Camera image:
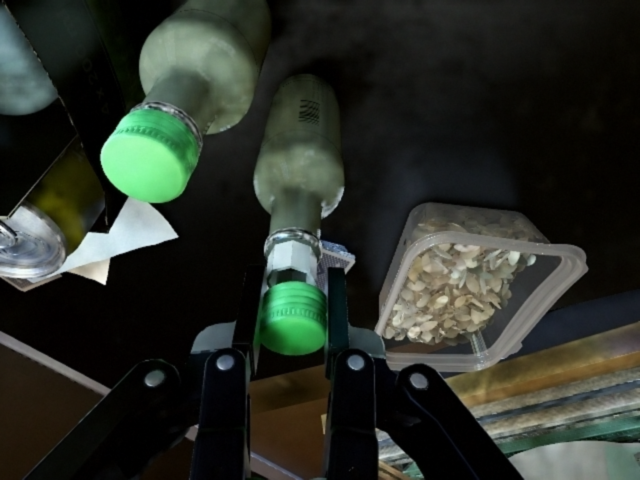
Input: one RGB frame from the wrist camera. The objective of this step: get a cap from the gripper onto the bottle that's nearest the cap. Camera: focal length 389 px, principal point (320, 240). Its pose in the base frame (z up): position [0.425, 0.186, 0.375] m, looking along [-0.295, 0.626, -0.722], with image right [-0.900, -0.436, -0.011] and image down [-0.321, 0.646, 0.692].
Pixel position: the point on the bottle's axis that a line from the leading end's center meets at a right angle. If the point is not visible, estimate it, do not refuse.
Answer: (289, 299)
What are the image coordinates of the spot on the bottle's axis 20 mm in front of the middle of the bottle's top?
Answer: (286, 325)
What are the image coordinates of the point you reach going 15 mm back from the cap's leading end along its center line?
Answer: (293, 333)
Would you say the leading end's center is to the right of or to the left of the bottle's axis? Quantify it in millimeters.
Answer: right, 2.4 mm
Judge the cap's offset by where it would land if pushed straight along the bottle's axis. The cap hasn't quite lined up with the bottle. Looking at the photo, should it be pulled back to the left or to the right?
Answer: It should be pulled back to the left.
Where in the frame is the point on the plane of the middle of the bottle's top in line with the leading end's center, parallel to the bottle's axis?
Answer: (296, 283)
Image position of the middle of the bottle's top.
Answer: (290, 282)
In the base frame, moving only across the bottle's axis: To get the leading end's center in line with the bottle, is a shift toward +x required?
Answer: yes
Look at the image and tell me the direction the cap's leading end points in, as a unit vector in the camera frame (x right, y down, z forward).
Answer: [-0.01, -0.69, 0.72]
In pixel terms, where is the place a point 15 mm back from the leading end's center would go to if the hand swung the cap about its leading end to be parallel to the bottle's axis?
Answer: (292, 333)
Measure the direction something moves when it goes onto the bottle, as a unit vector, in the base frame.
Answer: [0.00, 0.00, -1.00]
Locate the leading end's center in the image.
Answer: (295, 300)
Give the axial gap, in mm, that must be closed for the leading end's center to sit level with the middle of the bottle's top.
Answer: 8.4 mm
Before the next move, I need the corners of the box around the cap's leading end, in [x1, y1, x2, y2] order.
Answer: [262, 278, 327, 319]
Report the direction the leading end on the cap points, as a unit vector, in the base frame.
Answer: [0.01, 0.01, -1.00]
